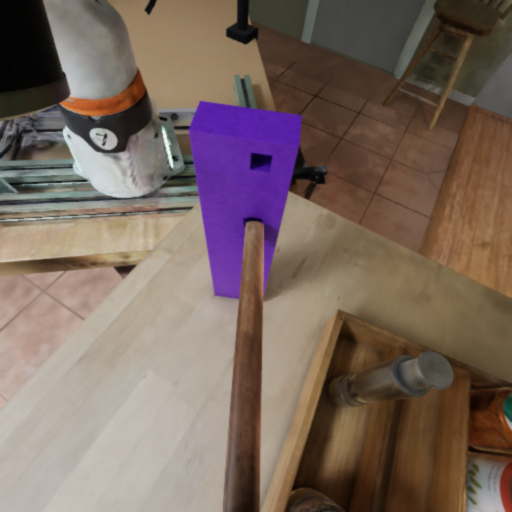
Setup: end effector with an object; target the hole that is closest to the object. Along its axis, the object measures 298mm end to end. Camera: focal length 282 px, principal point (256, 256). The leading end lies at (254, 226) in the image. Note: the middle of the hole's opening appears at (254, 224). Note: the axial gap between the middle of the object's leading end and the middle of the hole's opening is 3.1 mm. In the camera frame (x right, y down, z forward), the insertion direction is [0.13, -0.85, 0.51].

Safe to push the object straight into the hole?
Not yet. Swing the object's tail end 5° left, pivoting on its leading end. Move the object 3 mm away from the camera. Then slide it straight in.
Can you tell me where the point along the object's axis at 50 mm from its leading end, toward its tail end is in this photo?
(251, 289)
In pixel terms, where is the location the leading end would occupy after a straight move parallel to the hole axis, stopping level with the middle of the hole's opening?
(254, 222)
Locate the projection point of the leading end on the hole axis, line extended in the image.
(253, 228)
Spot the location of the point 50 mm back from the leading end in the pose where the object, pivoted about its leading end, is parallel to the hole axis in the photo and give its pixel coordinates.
(243, 289)
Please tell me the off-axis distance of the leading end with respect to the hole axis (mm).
3 mm
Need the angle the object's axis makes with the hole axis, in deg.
5°
